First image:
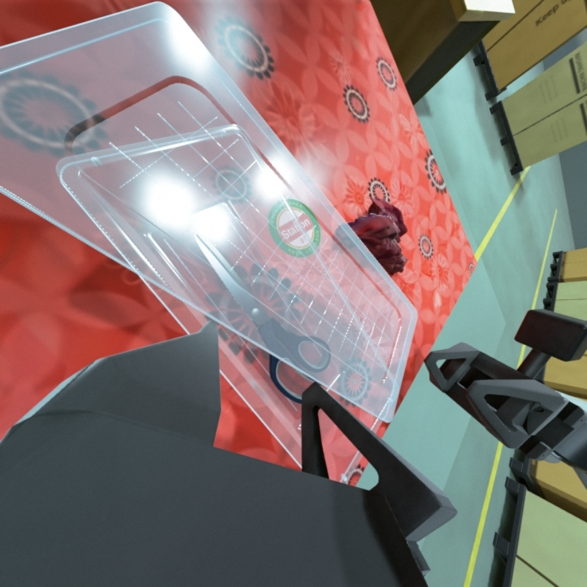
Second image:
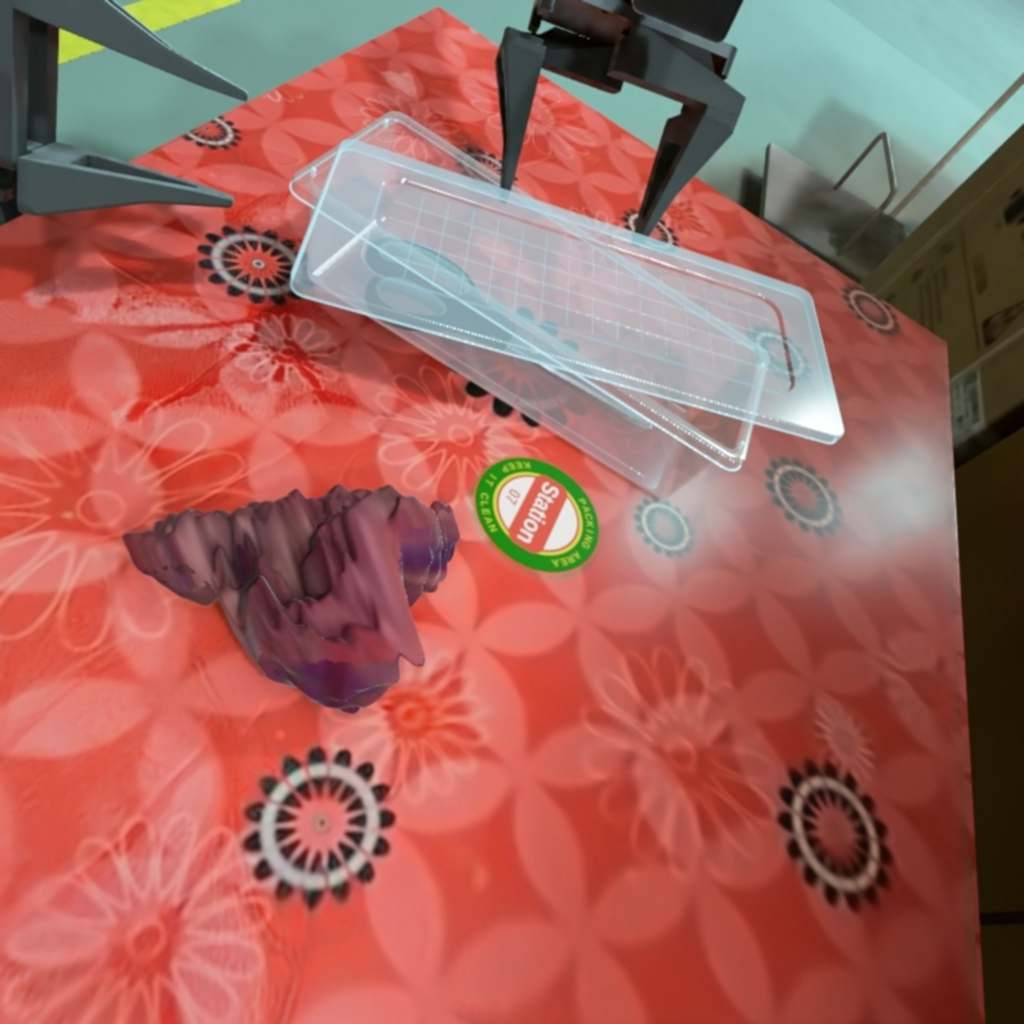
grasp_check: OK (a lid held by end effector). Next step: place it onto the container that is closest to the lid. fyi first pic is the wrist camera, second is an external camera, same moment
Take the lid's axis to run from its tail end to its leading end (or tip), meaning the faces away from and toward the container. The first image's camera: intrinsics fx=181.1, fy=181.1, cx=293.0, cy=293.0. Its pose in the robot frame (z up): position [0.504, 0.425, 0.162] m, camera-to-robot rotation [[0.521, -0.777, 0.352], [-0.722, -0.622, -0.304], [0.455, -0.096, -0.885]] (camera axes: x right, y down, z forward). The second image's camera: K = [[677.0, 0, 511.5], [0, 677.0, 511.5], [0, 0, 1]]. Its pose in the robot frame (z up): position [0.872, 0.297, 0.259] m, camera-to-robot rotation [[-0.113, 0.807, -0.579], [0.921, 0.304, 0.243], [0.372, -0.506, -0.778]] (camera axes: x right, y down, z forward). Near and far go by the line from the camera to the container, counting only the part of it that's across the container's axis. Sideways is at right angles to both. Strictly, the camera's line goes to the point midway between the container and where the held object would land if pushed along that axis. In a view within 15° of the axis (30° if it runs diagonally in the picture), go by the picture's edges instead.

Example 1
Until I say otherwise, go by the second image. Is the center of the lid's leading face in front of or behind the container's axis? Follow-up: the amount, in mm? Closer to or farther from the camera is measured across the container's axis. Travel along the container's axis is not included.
24.3 mm in front
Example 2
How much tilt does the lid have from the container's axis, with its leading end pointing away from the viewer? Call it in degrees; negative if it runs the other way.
3
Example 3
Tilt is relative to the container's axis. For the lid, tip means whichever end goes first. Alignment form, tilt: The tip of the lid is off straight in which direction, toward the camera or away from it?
The tip is off straight by 3° away from the camera.
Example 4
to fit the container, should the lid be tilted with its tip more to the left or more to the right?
left
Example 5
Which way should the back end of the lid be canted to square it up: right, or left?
It should be canted right.
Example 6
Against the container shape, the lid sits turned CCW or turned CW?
CCW
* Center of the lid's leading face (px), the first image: (304, 273)
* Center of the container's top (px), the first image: (288, 317)
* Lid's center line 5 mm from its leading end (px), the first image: (308, 271)
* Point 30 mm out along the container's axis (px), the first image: (309, 318)
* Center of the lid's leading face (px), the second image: (589, 296)
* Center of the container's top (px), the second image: (557, 275)
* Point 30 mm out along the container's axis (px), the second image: (581, 231)
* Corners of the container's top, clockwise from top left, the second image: (285, 177), (394, 106), (772, 352), (744, 469)
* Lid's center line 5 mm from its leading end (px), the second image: (592, 289)
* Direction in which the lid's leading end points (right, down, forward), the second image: [-0.29, 0.49, 0.82]
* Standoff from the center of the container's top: 15.0 mm
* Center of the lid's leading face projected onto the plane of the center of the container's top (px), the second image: (576, 316)
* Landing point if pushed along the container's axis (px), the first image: (295, 276)
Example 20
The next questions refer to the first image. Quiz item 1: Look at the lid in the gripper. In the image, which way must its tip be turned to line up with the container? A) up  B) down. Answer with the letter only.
B
